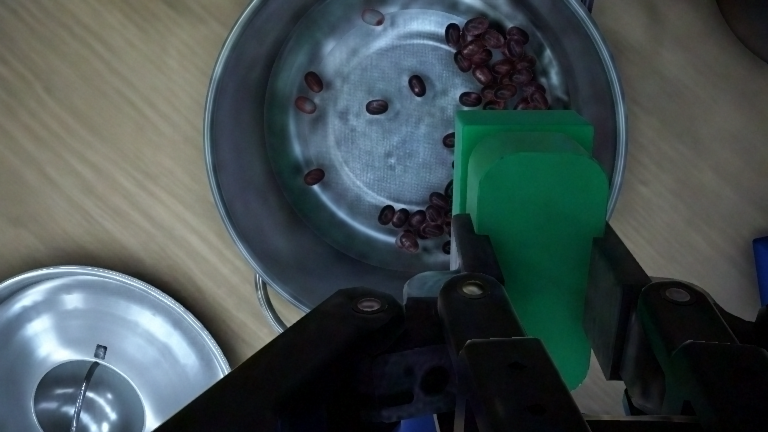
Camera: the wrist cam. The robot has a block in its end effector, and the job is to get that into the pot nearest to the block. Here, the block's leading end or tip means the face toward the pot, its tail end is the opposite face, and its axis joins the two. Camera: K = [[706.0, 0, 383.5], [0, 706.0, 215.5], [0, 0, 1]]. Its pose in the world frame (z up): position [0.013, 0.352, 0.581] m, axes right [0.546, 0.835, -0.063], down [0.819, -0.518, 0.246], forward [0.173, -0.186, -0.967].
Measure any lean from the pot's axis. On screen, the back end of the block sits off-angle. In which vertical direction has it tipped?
Down
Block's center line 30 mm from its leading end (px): (529, 267)
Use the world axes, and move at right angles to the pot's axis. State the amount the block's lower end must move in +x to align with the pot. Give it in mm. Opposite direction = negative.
-30
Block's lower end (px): (508, 223)
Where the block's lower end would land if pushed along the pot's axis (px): (504, 214)
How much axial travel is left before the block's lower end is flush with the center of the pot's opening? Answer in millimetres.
Can't tell exactly from nearly end-on: roughly 0 to 18 mm. A side view would help.
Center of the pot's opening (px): (411, 149)
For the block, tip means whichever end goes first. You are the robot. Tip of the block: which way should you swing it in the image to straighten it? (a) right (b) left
a
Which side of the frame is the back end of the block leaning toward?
Right
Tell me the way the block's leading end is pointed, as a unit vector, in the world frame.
[-0.11, 0.00, -0.99]
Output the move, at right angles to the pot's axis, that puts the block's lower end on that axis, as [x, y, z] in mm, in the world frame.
[-30.4, -12.6, 0.0]
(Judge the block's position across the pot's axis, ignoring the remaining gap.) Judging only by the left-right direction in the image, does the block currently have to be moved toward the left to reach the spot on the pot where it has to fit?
Yes
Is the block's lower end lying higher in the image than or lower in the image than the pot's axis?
Lower
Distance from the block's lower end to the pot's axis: 33 mm
